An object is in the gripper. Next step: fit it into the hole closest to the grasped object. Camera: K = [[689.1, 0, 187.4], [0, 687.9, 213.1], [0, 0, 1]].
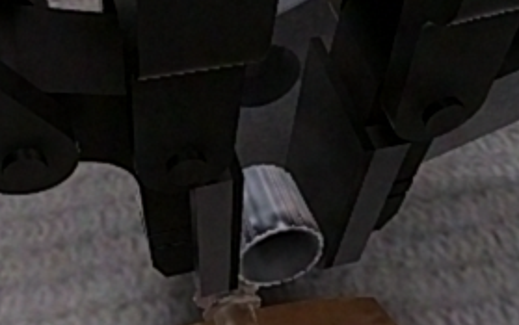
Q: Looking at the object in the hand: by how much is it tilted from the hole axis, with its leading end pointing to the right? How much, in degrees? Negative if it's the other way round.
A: -3
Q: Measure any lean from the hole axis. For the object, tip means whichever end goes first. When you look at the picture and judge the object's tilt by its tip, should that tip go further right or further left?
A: The tip should go further right.
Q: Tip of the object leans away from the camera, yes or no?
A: Yes
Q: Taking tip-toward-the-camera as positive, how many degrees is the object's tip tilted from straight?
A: -6 degrees
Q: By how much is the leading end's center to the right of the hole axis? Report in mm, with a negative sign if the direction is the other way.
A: -9.2
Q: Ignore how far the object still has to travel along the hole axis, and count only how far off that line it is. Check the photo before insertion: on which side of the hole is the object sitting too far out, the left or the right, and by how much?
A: The left, 9.2 mm
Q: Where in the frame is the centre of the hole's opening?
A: (260, 77)
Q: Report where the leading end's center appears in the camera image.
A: (252, 192)
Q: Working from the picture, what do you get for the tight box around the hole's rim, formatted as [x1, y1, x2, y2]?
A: [220, 45, 300, 107]
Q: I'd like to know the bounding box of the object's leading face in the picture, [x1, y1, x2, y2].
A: [212, 161, 292, 221]
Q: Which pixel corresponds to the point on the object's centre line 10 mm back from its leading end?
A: (269, 232)
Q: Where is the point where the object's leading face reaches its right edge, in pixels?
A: (291, 176)
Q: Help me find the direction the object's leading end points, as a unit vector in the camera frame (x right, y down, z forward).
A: [-0.23, -0.72, 0.66]
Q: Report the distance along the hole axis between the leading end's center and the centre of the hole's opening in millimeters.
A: 26.9 mm
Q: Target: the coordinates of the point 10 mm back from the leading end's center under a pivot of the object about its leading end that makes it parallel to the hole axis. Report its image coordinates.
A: (267, 236)
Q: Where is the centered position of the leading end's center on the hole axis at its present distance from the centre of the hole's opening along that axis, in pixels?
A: (300, 177)
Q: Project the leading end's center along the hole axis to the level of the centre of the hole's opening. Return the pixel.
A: (218, 91)
